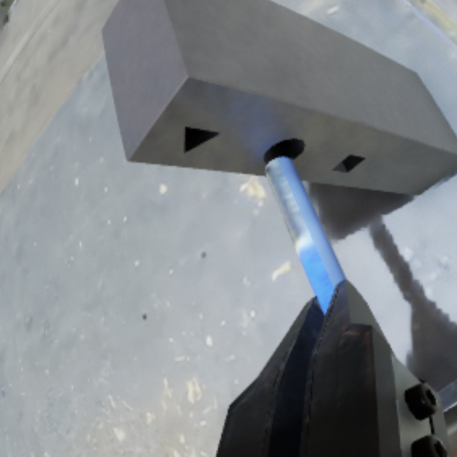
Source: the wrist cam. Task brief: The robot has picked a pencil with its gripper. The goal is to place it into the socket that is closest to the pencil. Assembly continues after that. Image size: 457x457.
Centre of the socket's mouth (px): (284, 152)
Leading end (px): (279, 167)
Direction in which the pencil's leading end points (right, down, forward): [-0.34, -0.75, 0.56]
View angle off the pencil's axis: 48°
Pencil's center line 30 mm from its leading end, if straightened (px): (320, 264)
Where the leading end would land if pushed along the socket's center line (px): (277, 163)
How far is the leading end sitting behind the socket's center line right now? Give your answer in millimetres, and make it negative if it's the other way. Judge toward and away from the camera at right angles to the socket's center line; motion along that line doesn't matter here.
+3.8
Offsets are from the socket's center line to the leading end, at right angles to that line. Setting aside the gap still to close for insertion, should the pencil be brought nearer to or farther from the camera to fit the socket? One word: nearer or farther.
nearer
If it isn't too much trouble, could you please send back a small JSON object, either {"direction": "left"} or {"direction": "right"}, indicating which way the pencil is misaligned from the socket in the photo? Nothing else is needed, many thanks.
{"direction": "left"}
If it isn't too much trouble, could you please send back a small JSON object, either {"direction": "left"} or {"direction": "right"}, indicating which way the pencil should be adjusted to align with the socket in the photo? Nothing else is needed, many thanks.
{"direction": "right"}
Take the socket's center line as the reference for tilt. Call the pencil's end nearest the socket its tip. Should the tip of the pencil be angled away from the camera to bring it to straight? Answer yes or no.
no
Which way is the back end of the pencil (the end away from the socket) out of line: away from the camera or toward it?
Toward it
